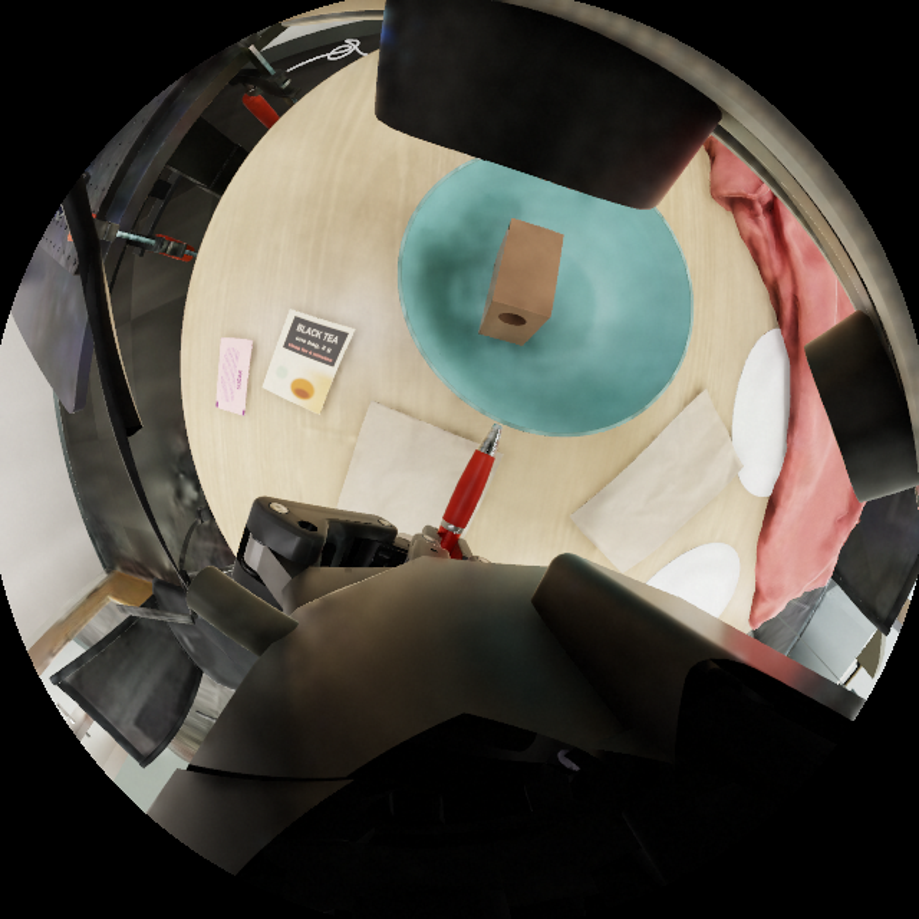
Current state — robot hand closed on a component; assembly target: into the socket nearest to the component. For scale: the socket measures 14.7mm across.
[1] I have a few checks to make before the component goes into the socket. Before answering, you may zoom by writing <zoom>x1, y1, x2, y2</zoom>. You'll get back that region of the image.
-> <zoom>400, 290, 650, 540</zoom>
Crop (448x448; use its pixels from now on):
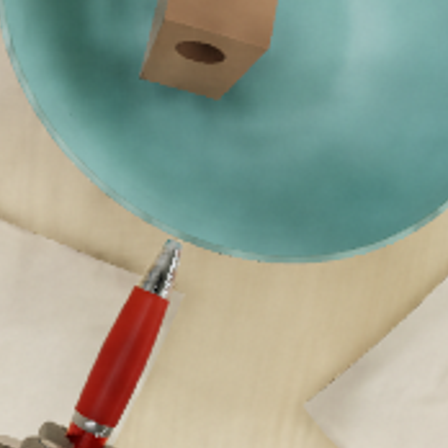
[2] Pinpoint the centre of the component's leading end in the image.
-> (175, 241)
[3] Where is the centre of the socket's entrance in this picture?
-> (200, 52)
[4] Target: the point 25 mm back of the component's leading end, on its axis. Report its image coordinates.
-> (137, 326)
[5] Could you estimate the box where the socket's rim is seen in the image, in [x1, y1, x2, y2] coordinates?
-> [175, 41, 225, 63]
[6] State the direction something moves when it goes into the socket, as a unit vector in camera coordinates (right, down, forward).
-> [0.23, -0.97, -0.05]
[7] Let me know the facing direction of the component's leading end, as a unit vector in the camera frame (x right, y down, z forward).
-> [0.41, -0.91, -0.07]
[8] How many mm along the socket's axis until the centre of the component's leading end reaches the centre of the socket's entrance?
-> 55.2 mm
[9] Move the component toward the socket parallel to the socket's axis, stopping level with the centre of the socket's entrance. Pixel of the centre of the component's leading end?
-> (216, 52)
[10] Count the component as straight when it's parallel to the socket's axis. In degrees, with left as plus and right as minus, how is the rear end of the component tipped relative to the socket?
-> +11°
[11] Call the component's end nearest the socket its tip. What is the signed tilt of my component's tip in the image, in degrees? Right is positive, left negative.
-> 11°
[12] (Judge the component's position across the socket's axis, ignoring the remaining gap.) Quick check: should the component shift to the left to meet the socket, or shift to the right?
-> It should shift to the left.
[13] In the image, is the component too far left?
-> No
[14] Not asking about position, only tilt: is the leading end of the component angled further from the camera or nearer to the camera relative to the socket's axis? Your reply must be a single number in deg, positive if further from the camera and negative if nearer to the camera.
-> -1
